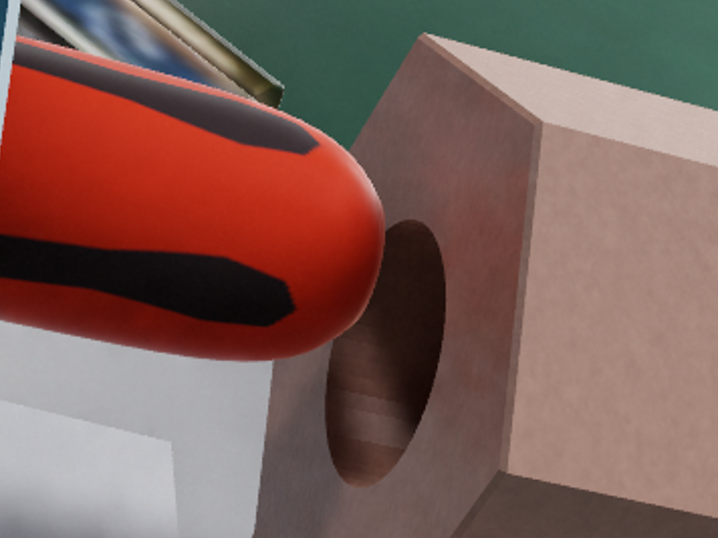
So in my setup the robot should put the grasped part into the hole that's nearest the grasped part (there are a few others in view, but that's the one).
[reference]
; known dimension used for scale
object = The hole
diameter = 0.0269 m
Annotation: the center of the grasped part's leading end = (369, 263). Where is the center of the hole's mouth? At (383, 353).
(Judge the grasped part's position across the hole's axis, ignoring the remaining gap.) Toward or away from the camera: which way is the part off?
Toward the camera

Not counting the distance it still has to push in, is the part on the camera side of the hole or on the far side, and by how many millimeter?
On the camera side, 1 mm.

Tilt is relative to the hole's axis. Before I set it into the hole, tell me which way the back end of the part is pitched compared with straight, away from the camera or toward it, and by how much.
Away from the camera by 5°

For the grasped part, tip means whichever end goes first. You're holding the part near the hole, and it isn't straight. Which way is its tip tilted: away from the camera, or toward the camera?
toward

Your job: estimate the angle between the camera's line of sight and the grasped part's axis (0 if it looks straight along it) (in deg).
72

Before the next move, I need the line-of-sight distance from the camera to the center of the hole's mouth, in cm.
35.3 cm

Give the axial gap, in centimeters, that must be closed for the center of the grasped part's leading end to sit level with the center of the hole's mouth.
0.4 cm

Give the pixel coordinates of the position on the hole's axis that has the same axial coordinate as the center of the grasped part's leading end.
(345, 345)

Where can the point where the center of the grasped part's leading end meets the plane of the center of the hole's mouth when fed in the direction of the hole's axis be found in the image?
(407, 272)

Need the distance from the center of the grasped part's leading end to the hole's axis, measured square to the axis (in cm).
0.8
